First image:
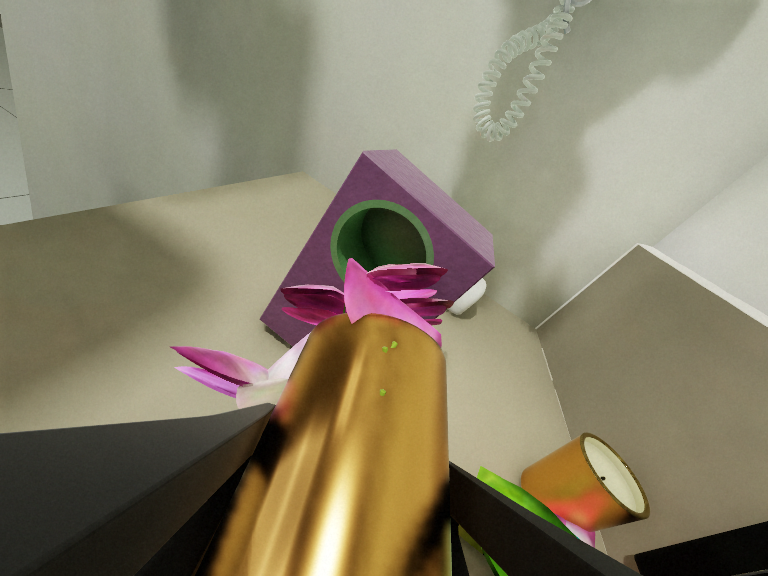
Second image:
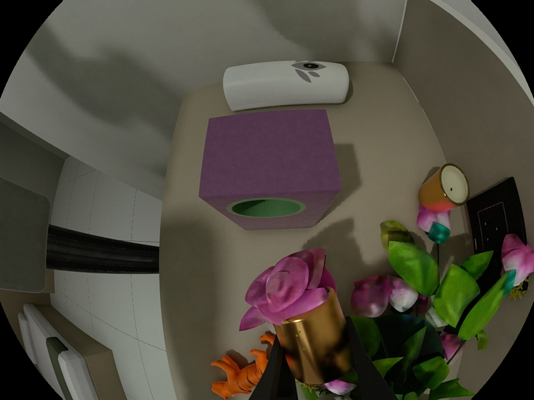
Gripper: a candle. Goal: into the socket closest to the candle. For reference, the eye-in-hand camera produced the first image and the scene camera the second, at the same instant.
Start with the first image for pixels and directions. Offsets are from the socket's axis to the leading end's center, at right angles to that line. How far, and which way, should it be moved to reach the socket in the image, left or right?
20.4 mm left

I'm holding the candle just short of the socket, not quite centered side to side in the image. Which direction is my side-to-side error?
Rightward.

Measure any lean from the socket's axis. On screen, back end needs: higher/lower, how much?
Higher, 19.5°

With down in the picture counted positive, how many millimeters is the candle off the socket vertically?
10.9 mm

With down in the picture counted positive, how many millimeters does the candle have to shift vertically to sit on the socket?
-10.9 mm

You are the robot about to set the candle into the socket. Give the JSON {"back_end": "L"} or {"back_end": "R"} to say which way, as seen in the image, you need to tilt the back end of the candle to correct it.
{"back_end": "L"}
